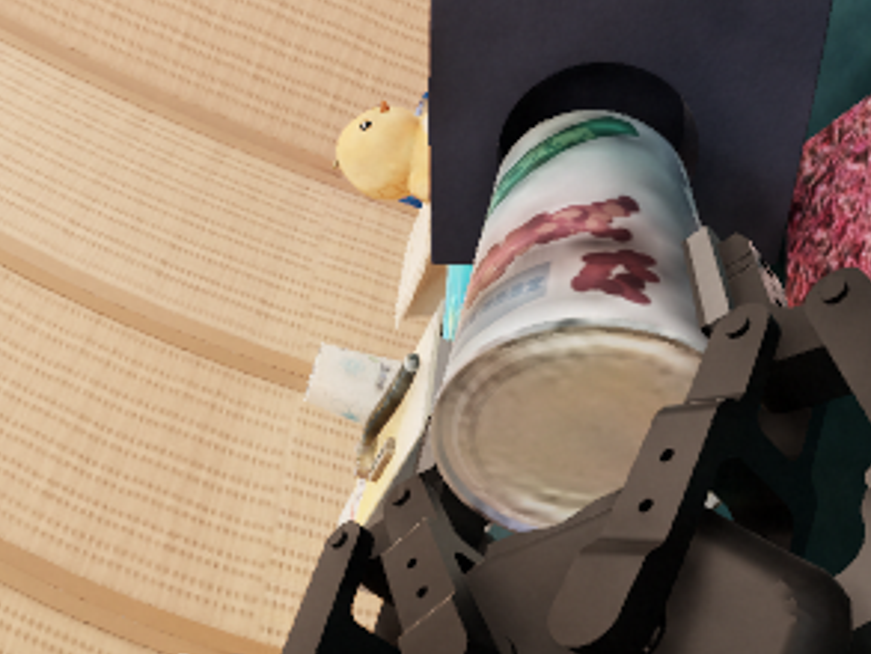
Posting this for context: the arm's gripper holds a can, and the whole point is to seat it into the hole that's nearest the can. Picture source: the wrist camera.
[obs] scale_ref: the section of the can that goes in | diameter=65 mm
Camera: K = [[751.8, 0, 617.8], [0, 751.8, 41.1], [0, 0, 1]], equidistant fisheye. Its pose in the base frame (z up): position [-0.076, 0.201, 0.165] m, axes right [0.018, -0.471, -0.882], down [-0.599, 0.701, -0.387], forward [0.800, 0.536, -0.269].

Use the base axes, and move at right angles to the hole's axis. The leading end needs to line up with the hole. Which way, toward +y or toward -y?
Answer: -y
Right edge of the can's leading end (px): [688, 183]
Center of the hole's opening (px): [599, 157]

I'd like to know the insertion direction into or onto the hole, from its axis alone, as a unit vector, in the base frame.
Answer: [0.94, 0.33, 0.00]
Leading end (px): [592, 202]

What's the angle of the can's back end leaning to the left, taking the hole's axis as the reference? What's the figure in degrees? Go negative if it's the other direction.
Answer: +5

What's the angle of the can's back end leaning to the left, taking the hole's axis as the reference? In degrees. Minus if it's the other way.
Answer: +5

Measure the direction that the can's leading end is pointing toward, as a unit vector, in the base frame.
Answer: [0.92, 0.36, -0.14]
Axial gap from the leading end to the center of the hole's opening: 13 mm

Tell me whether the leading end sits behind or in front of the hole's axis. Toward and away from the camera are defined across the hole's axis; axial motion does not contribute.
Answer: Behind

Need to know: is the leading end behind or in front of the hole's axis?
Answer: Behind
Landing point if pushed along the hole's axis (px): [588, 182]

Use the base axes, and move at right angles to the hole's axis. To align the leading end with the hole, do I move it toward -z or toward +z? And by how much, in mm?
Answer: +z, 1 mm
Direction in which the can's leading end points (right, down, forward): [-0.03, -0.25, 0.97]
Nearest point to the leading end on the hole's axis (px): [604, 176]
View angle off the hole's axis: 29°

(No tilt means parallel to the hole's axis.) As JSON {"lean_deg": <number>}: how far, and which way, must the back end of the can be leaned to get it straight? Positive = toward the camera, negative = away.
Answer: {"lean_deg": -6}

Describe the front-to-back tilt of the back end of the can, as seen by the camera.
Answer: Leaning toward the camera
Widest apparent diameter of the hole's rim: 203 px
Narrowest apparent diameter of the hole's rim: 177 px

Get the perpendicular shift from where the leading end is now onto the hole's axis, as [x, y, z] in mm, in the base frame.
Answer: [3.5, -9.9, 0.9]
